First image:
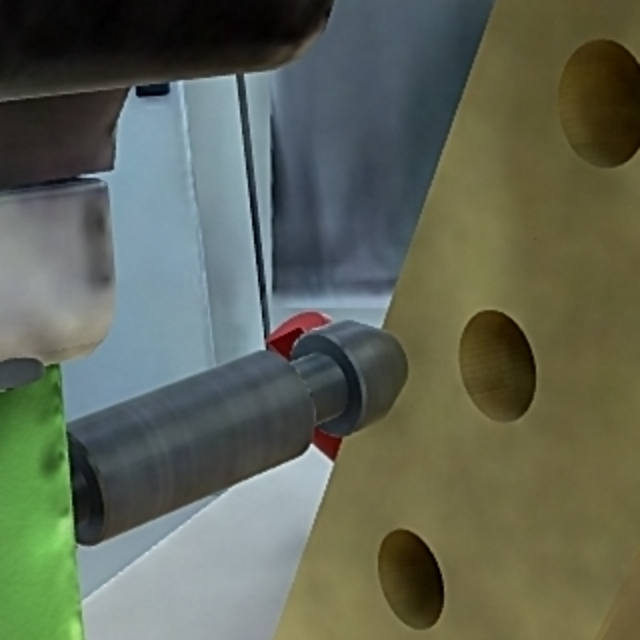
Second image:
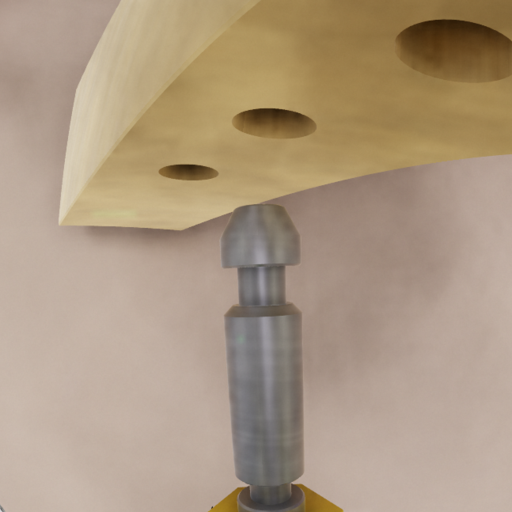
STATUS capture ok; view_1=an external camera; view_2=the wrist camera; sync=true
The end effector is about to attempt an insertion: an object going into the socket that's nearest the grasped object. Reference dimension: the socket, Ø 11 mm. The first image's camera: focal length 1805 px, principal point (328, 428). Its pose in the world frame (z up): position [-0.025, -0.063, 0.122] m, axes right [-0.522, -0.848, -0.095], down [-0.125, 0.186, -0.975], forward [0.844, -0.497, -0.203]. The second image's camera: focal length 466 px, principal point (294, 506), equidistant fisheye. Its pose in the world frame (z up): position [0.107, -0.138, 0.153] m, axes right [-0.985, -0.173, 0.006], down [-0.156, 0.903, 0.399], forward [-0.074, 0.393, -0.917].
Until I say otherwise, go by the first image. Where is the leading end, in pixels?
(385, 360)
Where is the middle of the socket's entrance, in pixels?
(496, 366)
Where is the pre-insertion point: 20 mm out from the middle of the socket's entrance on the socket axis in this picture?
(330, 406)
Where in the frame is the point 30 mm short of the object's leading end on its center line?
(129, 464)
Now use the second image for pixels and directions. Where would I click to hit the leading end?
(259, 206)
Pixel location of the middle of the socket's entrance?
(274, 124)
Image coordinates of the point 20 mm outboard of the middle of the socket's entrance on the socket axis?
(260, 263)
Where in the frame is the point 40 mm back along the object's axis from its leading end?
(270, 495)
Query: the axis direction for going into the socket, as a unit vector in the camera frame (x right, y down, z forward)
[0.08, -0.91, -0.40]
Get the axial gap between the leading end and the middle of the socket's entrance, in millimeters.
12.9 mm
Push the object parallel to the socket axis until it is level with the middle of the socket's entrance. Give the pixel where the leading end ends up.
(268, 116)
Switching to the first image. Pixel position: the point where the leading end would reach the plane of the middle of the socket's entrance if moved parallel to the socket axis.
(490, 336)
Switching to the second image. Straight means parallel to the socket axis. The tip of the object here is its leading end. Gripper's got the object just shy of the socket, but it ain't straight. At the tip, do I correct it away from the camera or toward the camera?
Away
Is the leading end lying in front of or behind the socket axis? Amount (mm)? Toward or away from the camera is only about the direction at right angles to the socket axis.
in front, 2.8 mm
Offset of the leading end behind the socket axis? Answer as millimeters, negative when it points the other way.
-2.8
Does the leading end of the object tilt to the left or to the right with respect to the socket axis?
left
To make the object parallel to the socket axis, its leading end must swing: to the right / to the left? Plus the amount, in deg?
right, 6°
